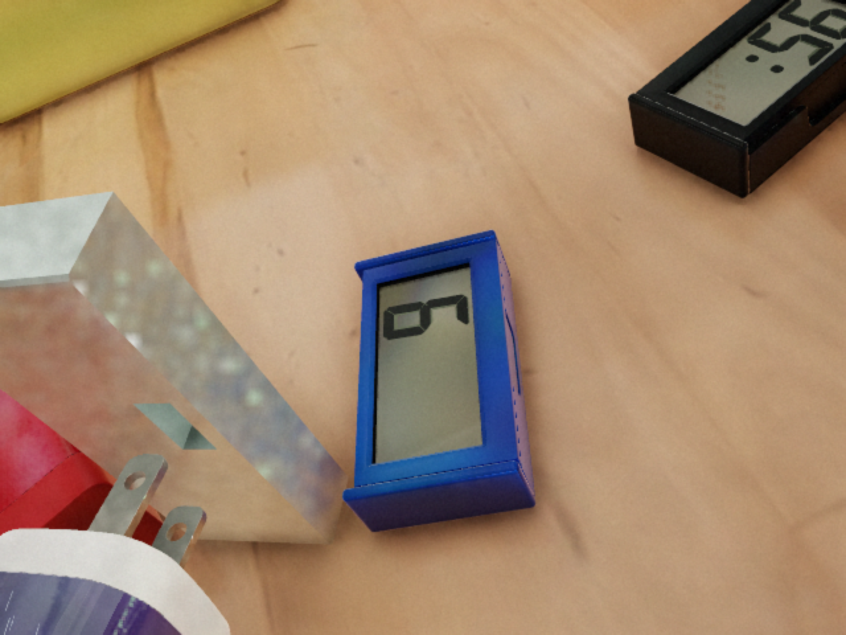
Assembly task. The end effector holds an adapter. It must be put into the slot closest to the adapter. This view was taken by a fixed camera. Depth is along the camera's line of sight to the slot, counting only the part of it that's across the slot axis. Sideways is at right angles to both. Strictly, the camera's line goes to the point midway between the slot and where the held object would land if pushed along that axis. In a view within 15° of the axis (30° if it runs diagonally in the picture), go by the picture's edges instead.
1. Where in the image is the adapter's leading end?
(172, 483)
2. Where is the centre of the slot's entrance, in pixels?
(176, 427)
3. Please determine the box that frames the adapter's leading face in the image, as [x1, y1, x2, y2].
[132, 453, 210, 511]
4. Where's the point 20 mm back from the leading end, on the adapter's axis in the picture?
(107, 608)
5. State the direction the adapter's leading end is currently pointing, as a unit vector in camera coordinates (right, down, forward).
[0.22, -0.68, 0.70]
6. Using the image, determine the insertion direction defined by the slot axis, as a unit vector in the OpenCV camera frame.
[0.16, -0.80, 0.58]
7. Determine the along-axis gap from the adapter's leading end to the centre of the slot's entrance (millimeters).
10.9 mm
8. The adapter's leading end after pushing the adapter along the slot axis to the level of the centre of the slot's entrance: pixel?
(196, 419)
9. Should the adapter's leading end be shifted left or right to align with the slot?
Left
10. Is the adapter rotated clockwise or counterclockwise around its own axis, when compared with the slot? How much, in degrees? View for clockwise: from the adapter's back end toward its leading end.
Clockwise, 1°
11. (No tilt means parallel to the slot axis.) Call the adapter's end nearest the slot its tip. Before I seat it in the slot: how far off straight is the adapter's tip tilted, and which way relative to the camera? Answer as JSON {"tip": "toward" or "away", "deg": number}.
{"tip": "away", "deg": 7}
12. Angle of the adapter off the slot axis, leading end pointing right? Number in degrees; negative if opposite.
7
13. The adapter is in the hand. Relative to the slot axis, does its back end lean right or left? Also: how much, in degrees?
Left, 7°
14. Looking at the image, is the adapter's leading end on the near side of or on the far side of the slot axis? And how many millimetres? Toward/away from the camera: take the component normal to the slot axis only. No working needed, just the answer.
Near side, 5.2 mm
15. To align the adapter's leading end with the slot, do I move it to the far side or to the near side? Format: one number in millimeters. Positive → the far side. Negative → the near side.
5.2
